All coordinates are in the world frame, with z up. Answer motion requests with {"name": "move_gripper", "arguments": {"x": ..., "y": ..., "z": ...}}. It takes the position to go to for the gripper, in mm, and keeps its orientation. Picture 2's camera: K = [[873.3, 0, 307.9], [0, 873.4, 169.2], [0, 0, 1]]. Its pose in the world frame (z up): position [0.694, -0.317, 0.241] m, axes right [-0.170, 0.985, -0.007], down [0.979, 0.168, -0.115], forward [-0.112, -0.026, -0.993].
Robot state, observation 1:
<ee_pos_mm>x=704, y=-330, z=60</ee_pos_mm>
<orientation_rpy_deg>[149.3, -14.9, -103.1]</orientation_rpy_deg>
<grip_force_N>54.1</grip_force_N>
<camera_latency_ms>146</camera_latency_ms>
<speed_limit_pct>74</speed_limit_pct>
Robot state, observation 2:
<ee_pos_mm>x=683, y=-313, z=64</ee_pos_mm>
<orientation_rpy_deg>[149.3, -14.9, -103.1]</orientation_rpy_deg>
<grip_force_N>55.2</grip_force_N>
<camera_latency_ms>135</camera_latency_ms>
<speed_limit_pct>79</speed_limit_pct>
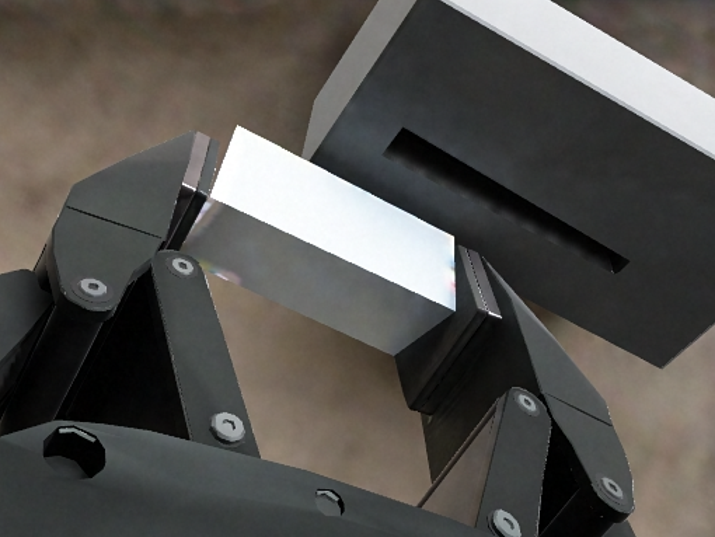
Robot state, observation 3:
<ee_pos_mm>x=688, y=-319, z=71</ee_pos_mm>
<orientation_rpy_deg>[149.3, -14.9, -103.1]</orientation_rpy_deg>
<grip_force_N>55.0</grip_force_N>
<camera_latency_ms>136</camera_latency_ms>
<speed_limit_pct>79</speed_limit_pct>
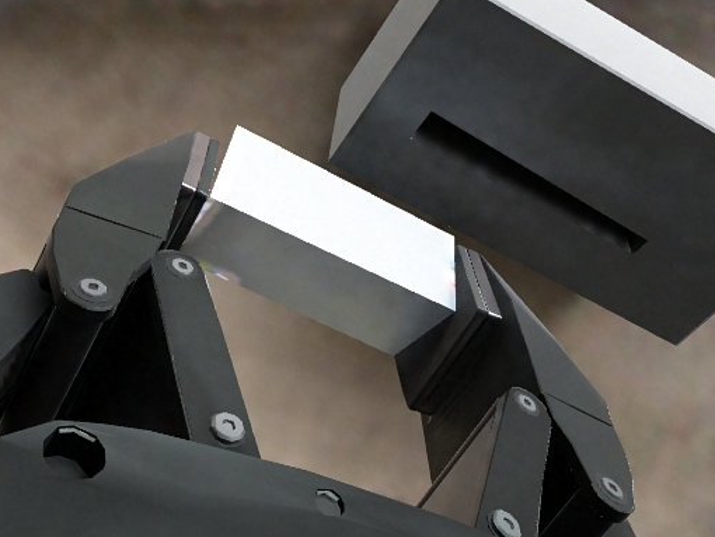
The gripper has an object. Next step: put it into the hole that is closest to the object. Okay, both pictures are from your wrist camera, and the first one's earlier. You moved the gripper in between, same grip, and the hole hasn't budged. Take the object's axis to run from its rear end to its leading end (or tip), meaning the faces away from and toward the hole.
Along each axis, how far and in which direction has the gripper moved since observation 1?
x=-16, y=11, z=11

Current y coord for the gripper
-319

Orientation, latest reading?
[149.3, -14.9, -103.1]
